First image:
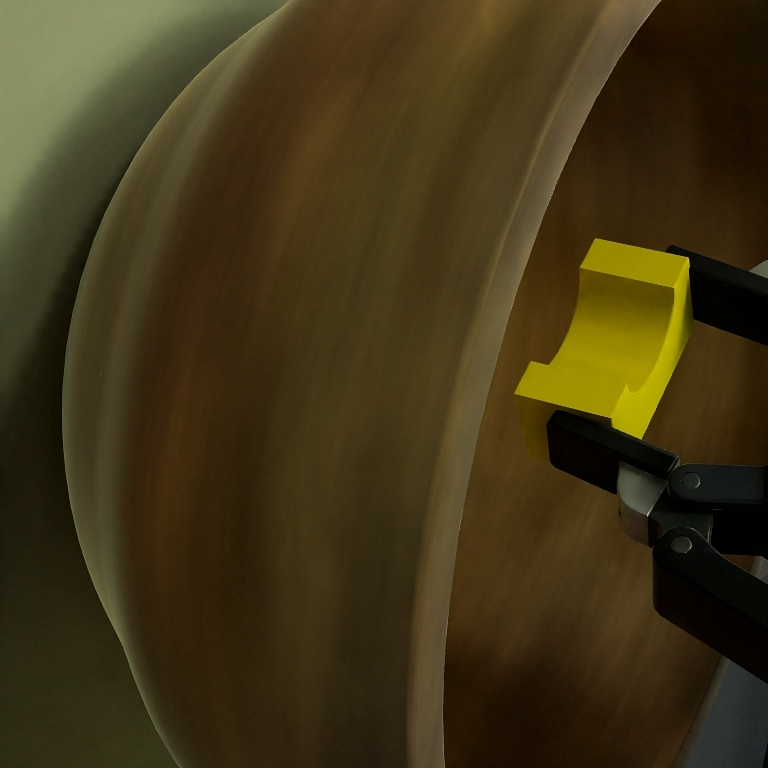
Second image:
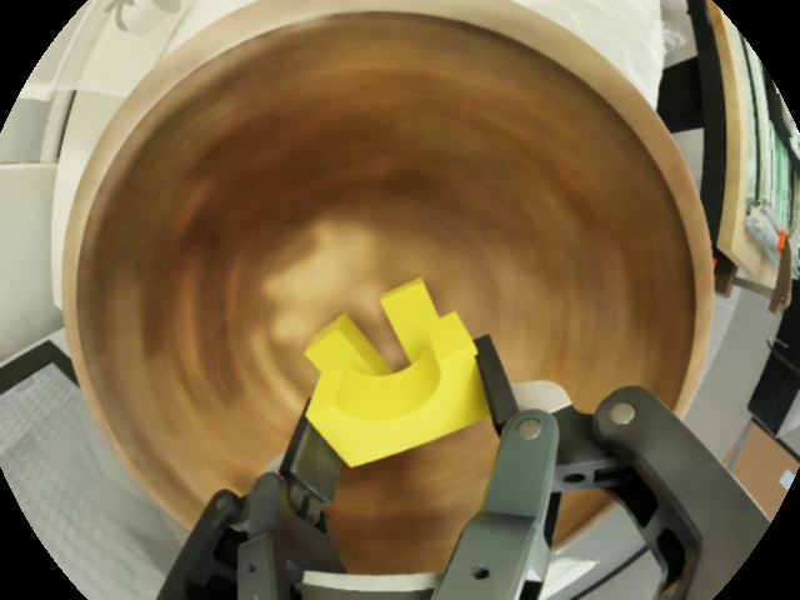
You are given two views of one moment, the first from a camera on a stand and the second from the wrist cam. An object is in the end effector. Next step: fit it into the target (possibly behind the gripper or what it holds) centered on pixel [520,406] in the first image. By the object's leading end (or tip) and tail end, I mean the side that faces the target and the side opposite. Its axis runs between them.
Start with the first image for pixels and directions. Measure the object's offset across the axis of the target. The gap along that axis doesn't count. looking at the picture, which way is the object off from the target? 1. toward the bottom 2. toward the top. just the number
2

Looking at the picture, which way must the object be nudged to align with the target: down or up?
Down

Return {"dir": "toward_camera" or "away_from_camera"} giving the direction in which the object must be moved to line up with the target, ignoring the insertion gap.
{"dir": "toward_camera"}

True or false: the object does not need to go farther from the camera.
True
